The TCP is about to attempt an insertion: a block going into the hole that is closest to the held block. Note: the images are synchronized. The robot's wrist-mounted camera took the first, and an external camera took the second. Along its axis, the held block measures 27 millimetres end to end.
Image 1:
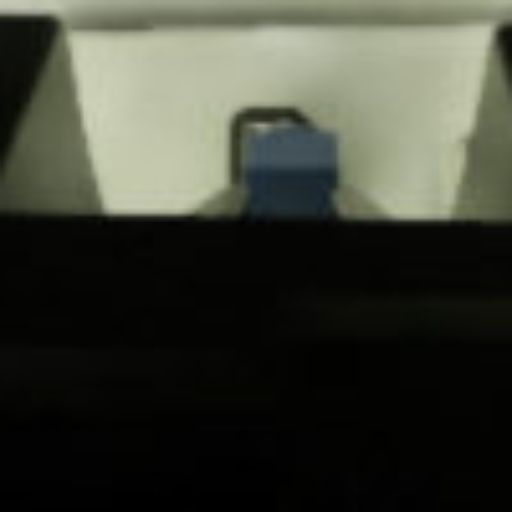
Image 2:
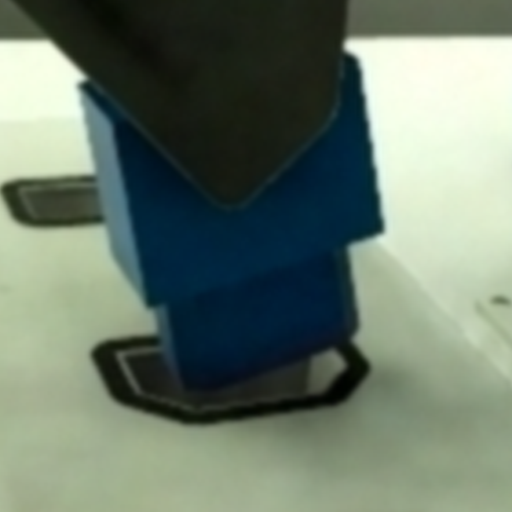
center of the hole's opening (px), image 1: (279, 191)
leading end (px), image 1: (293, 181)
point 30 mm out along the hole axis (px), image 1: (298, 209)
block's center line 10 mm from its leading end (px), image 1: (292, 204)
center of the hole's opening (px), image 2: (239, 369)
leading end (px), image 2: (266, 349)
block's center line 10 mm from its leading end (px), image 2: (249, 248)
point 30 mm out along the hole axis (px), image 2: (281, 57)
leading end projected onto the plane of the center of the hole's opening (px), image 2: (262, 377)
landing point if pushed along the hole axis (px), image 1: (291, 179)

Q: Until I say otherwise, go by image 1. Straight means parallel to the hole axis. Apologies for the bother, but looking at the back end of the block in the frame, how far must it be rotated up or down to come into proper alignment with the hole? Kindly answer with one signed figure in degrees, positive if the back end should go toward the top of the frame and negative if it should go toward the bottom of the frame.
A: +14.3°

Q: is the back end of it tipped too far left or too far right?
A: left

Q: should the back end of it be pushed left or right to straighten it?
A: right

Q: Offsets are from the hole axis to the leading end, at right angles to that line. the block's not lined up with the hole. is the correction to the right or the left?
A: to the left

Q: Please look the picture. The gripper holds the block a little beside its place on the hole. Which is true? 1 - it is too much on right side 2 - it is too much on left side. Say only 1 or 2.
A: 1

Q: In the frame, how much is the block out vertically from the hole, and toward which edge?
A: 2 mm, toward the top edge
